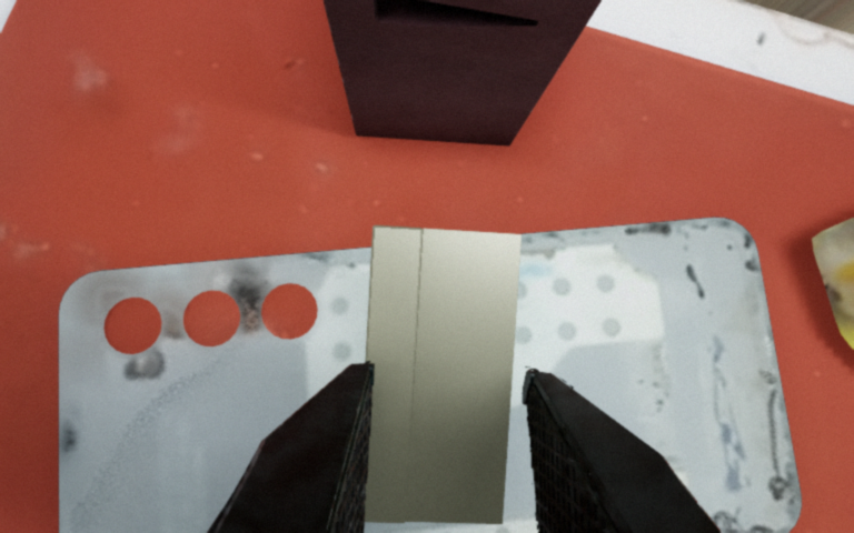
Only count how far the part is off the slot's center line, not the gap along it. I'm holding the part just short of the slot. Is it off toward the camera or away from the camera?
It's off toward the camera.
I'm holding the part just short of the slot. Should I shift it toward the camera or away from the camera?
I should shift it away from the camera.
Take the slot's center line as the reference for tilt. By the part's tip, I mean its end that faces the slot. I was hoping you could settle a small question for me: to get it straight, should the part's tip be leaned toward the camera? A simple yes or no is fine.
No
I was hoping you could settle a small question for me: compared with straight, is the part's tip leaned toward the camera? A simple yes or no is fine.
Yes
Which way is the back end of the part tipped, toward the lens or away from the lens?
Away from the lens
